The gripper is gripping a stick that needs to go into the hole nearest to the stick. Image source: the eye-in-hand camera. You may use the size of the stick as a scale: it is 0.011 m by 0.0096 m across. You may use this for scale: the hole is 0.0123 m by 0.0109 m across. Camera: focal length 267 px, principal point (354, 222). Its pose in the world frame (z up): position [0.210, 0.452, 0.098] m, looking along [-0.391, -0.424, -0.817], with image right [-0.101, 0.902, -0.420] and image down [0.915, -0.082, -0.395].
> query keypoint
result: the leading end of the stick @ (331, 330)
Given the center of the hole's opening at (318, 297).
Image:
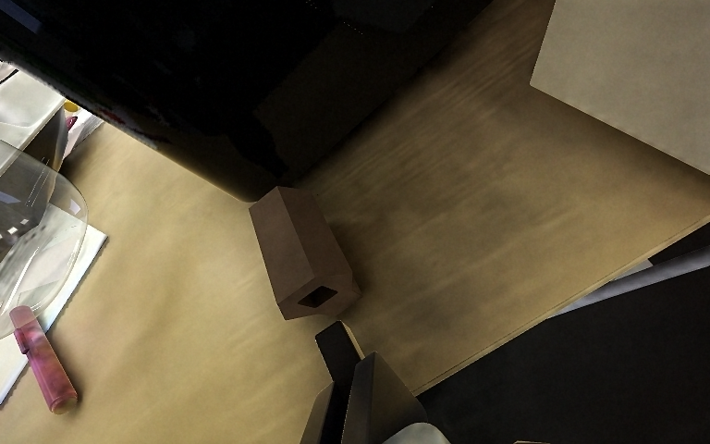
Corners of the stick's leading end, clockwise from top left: (312, 335), (339, 317), (349, 326), (324, 342)
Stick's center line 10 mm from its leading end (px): (346, 360)
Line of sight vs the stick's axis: 70°
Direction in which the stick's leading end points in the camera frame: [-0.48, -0.64, 0.60]
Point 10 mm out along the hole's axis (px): (329, 324)
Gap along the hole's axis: 12.2 mm
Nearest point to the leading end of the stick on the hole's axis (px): (331, 330)
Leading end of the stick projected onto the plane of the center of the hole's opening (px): (318, 297)
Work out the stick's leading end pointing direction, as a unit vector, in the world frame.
[-0.78, -0.63, -0.04]
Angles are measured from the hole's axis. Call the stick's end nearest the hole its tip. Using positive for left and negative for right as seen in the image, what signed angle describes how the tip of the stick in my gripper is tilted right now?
3°
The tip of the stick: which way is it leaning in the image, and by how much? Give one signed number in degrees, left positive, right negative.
3°
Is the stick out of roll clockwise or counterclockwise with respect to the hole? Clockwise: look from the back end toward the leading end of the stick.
Clockwise
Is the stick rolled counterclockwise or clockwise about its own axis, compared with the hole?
Clockwise
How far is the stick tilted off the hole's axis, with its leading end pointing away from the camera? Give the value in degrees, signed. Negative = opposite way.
+4
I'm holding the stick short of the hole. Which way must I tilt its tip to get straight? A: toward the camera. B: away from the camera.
A
